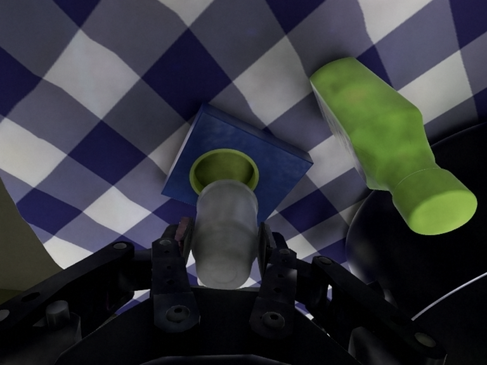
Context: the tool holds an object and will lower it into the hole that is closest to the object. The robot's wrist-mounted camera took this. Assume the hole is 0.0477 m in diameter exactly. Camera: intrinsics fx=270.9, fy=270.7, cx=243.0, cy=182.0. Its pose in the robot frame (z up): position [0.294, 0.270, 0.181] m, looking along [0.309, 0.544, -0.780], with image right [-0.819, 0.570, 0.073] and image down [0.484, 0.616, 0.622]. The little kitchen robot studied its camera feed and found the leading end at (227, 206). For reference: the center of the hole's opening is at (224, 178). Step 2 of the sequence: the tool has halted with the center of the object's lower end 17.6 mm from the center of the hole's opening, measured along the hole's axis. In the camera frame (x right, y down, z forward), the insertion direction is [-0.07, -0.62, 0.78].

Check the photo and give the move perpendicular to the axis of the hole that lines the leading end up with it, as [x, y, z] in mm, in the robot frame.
[-6.7, -12.0, 0.0]
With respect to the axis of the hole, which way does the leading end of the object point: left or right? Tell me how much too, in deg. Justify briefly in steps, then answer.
Leading end at (227, 206)
50 mm back along its center line: (224, 248)
If it were straight, that would be at (229, 263)
The difference has a component of 4.4 px left
At about 1.69 px/mm, that's 4.4 / 1.69 = 2.6 mm
Its tail end leans asin(2.6 / 50) = 3° that way, so its leading end points right
So: 3 degrees right
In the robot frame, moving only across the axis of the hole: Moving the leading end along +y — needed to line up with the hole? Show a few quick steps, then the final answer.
Move right ≈ -1.5 mm, along [-0.81, 0.58, 0.00]
Move to the far side ≈ -13.7 mm, along [0.58, 0.81, 0.00]
y: -1.5 × 0.58 + -13.7 × 0.81 = -12.0 mm
So: No
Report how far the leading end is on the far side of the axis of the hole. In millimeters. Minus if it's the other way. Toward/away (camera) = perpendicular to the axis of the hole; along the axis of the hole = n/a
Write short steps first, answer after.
Leading end at (227, 206), hole at (224, 178)
Gap along the axis ≈ 17.6 mm
Pushed straight in, it lands at (226, 191)
Its miss has a component of 13.5 px to the far side
Scale that way ≈ 0.99 px/mm
Offset = 13.5 / 0.99 = 13.6 mm
So: 13.6
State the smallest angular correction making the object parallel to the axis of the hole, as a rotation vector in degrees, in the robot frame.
[-14, 6, 0]
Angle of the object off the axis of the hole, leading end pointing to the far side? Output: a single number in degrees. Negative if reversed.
15
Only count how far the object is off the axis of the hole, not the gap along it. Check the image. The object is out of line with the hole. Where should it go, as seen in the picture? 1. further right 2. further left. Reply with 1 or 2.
2
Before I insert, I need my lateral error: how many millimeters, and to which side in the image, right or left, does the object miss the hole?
1.5 mm, right
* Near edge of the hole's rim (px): (223, 151)
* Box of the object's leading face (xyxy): [197, 179, 257, 232]
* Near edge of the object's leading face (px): (227, 178)
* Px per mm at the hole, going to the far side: 1.0
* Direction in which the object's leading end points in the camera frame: [-0.02, -0.40, 0.91]
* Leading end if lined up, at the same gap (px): (224, 193)
